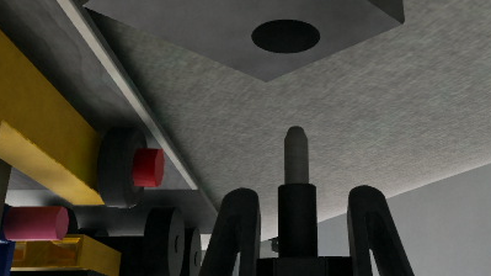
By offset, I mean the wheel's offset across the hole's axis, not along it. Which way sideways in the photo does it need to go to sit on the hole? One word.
left
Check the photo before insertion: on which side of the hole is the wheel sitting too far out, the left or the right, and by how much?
The right, 1.7 mm
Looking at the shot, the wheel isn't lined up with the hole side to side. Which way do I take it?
Left
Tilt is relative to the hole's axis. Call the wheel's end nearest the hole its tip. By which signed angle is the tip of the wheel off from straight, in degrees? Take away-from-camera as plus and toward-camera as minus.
-6°
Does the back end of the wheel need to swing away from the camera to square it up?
No
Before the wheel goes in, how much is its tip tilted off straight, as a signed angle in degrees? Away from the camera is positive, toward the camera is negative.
-6°
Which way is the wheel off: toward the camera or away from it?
Away from the camera, 6.9 mm.
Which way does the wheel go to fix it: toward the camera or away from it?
Toward the camera, 6.9 mm.
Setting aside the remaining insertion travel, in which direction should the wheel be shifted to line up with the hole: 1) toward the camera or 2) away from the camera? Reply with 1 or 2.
1
